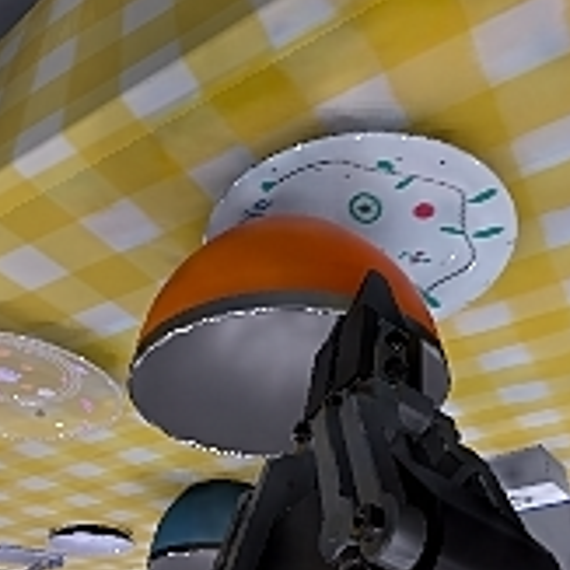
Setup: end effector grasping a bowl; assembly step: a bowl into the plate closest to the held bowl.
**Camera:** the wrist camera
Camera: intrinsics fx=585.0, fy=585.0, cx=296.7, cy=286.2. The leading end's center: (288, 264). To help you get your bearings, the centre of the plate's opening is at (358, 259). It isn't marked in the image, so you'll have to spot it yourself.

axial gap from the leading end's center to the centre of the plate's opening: 3.3 mm
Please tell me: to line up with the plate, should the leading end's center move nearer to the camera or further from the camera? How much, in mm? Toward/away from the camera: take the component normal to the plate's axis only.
Unclear from this view: somewhere between 1.0 mm further and 12.0 mm further. A closer look or another angle would help.
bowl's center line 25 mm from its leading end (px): (288, 308)
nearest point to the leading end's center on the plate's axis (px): (358, 264)
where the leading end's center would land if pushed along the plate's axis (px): (288, 258)
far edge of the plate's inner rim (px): (356, 333)
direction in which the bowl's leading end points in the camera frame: [-0.02, -0.79, 0.61]
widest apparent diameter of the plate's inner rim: 278 px
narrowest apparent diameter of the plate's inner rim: 180 px
